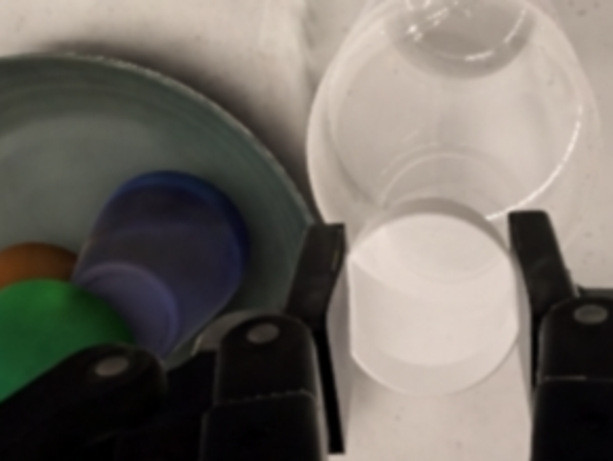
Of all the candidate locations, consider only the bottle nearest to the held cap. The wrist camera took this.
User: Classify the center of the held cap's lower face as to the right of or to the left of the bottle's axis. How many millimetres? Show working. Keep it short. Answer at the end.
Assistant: Leading end at (429, 281), bottle at (448, 224)
Gap along the axis ≈ 26.9 mm
Pushed straight on, it lands at (435, 224)
Its miss has a component of 13.0 px to the left
Scale that way ≈ 5.05 px/mm
Offset = 13.0 / 5.05 = 2.6 mm
So: 2.6 mm left
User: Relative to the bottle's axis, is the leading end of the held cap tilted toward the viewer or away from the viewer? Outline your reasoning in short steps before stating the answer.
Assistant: If it were straight, the held cap would be seen about 25° from end-on
It's seen about 12° from end-on
Its rear end leans 25 - 12 = 13° toward the viewer, so its leading end points away from the viewer
So: Away
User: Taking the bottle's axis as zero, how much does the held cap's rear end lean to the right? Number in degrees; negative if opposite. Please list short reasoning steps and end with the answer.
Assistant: Leading end at (429, 281)
10 mm back along its center line: (429, 294)
If it were straight, that would be at (427, 307)
The difference has a component of 1.2 px to the right
At about 6.1 px/mm, that's 1.2 / 6.1 = 0.2 mm
Its rear end leans asin(0.2 / 10) = 1° that way, so its leading end points to the left
So: 1
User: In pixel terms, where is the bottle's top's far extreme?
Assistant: (442, 300)
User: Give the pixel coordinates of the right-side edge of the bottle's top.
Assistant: (532, 231)
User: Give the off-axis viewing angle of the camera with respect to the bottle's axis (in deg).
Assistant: 22
